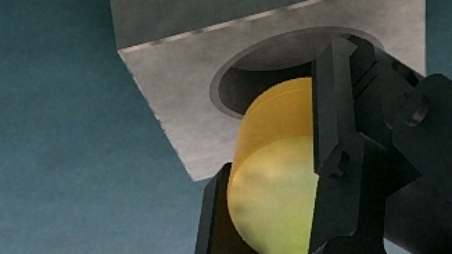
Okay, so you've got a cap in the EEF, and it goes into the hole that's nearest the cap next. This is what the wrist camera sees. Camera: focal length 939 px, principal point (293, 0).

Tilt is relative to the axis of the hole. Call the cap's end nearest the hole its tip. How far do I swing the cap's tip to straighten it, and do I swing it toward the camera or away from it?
34.3°, toward the camera

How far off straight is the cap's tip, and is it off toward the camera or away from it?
34.3°, away from the camera

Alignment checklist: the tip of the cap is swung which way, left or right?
right

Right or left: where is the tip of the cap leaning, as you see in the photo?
right

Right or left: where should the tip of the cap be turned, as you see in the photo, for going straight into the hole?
left
